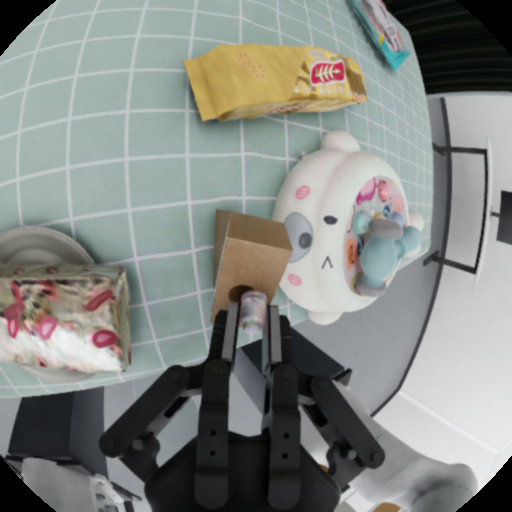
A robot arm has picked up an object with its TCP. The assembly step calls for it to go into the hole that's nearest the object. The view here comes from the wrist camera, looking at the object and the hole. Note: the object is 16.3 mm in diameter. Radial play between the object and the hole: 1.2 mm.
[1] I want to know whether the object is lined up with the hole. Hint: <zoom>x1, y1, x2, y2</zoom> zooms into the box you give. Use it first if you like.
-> <zoom>220, 250, 320, 350</zoom>
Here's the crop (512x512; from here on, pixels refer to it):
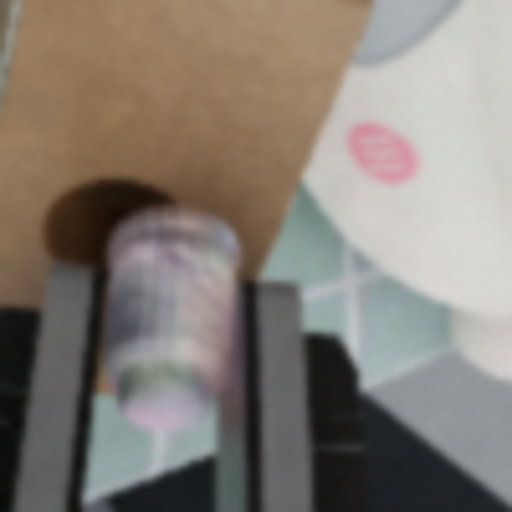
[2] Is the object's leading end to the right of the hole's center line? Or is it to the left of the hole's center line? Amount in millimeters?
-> Right, 7.3 mm
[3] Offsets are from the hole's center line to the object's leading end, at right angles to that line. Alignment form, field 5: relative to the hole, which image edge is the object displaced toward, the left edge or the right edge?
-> Right edge
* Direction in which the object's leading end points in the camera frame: [0.04, -0.62, 0.78]
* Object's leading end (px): (173, 246)
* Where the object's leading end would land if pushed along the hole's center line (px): (173, 229)
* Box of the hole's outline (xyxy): [41, 179, 189, 284]
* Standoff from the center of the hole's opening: 3.1 mm
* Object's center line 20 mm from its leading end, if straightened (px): (178, 370)
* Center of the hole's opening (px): (115, 233)
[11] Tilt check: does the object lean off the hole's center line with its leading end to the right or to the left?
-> Right
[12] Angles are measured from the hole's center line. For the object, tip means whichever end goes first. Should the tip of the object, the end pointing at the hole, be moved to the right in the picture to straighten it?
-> No
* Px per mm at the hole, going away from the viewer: 5.6
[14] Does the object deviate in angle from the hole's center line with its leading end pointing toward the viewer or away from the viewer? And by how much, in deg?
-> Toward, 5 deg
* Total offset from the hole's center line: 7.3 mm
